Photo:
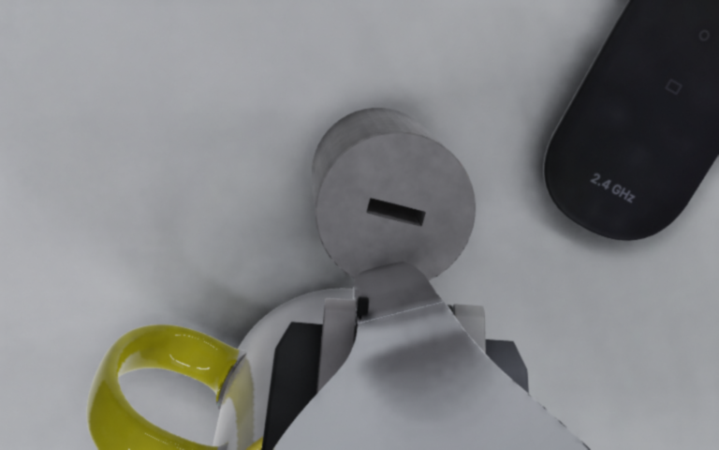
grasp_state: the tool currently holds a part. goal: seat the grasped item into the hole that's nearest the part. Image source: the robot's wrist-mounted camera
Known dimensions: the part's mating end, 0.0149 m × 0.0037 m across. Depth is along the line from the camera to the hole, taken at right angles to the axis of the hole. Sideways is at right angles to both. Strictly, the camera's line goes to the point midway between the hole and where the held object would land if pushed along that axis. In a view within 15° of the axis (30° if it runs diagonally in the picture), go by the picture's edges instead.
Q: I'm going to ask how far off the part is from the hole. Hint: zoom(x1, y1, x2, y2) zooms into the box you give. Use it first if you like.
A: zoom(260, 140, 540, 420)
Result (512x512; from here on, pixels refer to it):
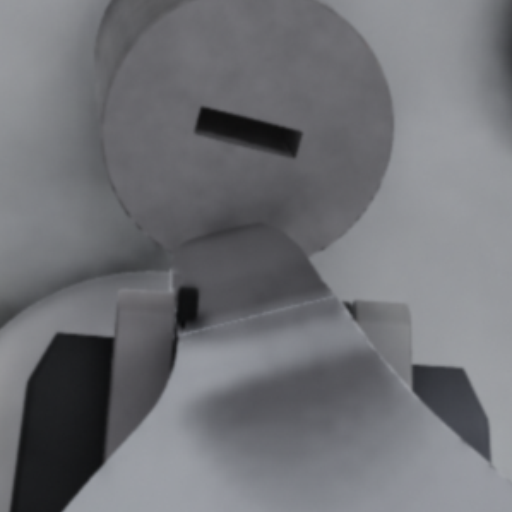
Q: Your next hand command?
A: Swing the part's rear end 14 degrees away from the camera, pivoting on its leading end. Twist it 29 degrees clockwise, as seen from its rear end. Shift the part 9 mm right and 14 mm towards the camera. Then slide it straight in.
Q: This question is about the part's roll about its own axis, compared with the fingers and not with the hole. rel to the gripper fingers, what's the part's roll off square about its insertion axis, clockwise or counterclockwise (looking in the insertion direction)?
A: counterclockwise
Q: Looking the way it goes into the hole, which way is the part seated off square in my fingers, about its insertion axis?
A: Counterclockwise
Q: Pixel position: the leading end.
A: [224, 241]
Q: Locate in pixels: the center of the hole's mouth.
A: [248, 132]
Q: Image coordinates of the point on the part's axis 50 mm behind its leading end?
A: [232, 270]
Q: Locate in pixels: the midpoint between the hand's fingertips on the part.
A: [254, 339]
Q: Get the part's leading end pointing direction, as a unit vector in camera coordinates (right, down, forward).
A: [0.01, -0.01, 1.00]
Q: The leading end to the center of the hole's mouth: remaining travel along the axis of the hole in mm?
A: Unclear from nearly end-on: probably 0 to 6 mm. A side view would settle it.
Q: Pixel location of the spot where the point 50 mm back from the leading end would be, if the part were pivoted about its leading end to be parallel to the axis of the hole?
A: [265, 366]
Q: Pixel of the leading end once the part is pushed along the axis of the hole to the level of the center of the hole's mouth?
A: [223, 239]
